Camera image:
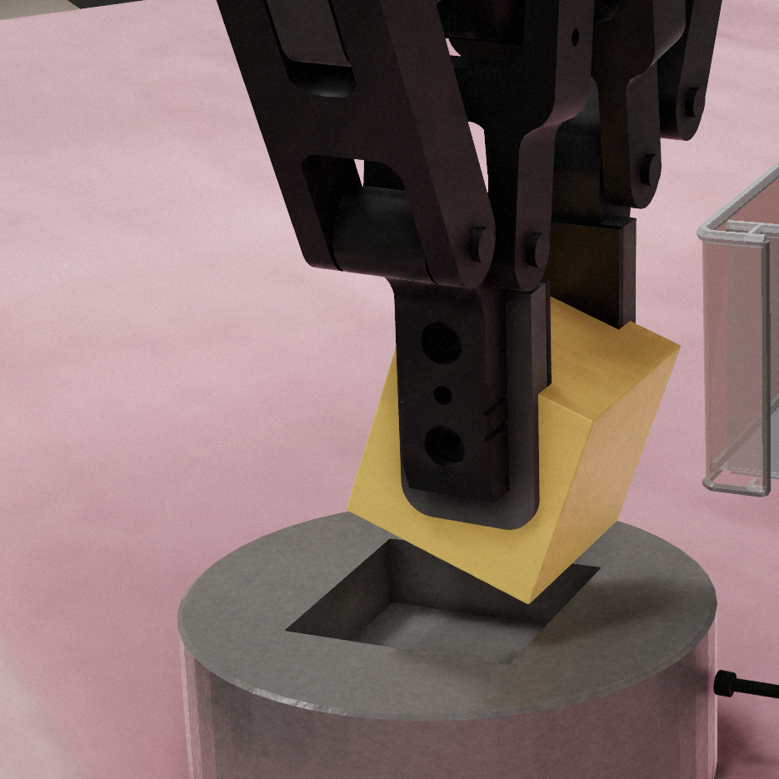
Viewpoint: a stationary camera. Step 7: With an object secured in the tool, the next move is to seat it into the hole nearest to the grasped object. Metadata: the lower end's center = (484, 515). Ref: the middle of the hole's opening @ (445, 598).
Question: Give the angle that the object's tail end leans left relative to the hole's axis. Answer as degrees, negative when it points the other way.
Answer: -17

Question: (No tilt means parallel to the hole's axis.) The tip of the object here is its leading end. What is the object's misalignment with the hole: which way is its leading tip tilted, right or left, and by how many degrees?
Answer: Left, 17 degrees

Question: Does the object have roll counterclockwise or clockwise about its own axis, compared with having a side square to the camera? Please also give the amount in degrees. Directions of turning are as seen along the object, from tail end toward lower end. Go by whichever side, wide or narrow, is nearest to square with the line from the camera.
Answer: Clockwise, 17°

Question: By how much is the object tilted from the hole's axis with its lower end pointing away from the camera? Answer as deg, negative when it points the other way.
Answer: 10

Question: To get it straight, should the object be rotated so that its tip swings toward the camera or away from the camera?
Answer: Toward the camera

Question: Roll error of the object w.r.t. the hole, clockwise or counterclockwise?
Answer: Clockwise

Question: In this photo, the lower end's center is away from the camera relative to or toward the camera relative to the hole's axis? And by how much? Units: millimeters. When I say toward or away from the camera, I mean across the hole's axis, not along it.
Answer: Toward, 2.9 mm

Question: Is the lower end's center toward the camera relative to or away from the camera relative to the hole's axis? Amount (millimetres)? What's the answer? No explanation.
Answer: Toward, 2.9 mm
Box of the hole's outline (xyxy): [284, 538, 601, 665]
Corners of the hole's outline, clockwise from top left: (284, 630), (390, 538), (601, 567), (507, 665)
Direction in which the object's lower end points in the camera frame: [-0.25, 0.82, 0.52]
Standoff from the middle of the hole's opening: 15.2 mm
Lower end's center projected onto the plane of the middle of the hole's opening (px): (486, 604)
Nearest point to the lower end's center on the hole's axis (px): (442, 510)
